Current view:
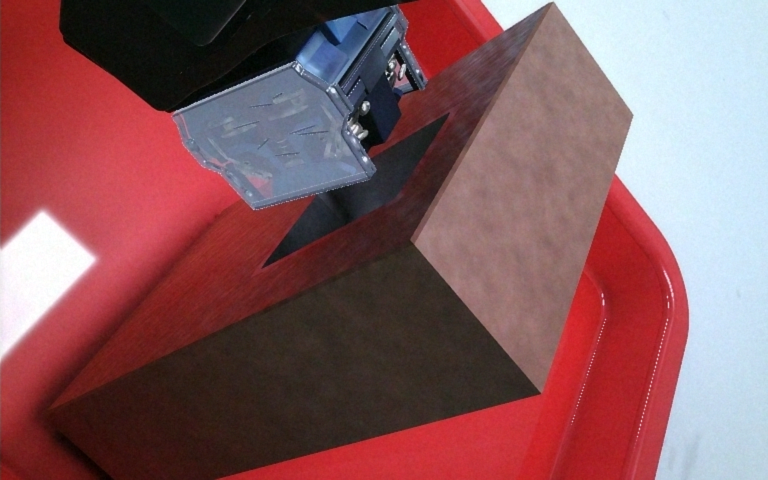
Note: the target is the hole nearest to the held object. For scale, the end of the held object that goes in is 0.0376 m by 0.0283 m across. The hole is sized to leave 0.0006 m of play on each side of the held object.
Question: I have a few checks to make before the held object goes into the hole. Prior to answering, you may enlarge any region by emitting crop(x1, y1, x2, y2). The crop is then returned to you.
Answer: crop(220, 0, 560, 340)
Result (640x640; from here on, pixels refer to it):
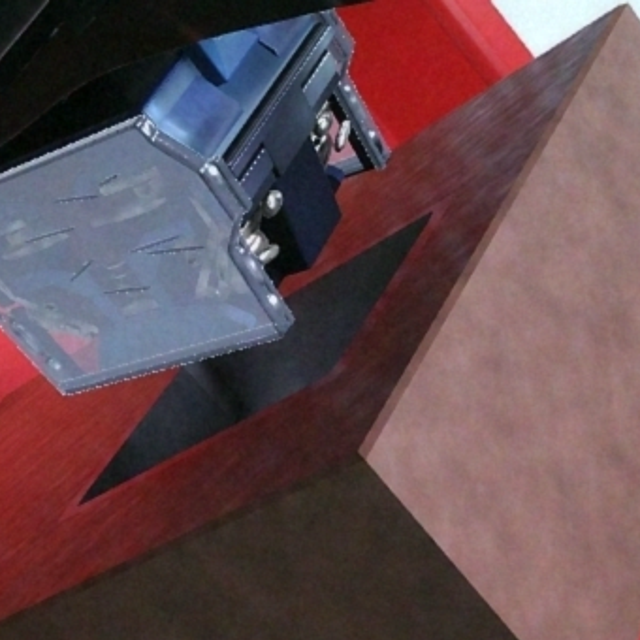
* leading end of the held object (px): [227, 276]
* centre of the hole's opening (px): [252, 360]
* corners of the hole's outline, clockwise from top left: [193, 350], [437, 207], [330, 374], [72, 509]
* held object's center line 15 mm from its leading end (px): [139, 157]
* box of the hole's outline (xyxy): [72, 207, 437, 509]
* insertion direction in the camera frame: [0.63, 0.72, 0.29]
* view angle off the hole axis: 77°
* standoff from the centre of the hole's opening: 8.6 mm
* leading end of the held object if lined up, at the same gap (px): [198, 297]
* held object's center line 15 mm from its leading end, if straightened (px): [128, 159]
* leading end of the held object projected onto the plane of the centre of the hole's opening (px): [282, 341]

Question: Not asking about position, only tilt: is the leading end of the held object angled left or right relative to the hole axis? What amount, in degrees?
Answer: 3° left

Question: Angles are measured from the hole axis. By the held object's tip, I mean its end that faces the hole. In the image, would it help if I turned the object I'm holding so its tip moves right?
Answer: Yes

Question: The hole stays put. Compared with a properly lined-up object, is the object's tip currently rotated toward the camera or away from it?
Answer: The tip is rotated 11° away from the camera.

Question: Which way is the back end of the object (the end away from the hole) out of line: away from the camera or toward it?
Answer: Toward it

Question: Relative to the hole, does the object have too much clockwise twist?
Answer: Yes.

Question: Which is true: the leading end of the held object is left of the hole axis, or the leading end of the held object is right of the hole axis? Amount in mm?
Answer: 3.6 mm right

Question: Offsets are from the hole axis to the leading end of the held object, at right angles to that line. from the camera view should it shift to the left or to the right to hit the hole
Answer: to the left
